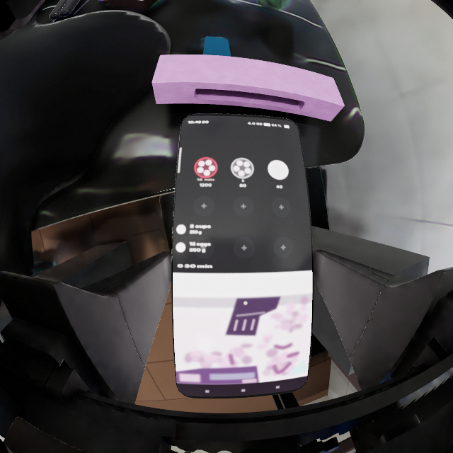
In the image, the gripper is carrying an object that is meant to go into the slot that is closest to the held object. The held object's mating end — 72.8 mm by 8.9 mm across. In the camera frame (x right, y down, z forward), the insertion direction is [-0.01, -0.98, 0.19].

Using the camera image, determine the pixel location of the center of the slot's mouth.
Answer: [251, 98]
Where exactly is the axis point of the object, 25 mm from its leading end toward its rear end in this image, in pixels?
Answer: [242, 150]
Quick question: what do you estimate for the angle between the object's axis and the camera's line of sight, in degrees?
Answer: 51
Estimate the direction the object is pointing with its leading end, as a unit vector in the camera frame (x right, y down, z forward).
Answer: [0.00, -0.98, 0.18]
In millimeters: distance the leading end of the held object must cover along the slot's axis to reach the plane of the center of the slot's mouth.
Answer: 15.1 mm
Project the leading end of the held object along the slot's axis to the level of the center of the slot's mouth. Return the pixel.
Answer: [239, 100]
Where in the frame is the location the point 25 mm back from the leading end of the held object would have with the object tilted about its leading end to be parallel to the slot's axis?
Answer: [242, 150]
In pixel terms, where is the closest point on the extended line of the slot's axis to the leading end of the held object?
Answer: [253, 114]
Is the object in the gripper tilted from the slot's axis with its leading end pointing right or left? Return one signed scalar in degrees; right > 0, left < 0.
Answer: 1
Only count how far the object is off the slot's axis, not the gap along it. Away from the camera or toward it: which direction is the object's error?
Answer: Away from the camera.
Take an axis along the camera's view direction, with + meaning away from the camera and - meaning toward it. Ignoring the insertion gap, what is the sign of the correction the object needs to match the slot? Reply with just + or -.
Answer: -
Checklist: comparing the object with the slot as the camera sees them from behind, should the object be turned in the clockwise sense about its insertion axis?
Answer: Yes
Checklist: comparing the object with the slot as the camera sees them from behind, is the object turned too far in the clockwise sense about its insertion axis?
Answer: No
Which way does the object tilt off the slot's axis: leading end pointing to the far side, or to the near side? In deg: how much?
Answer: 0°
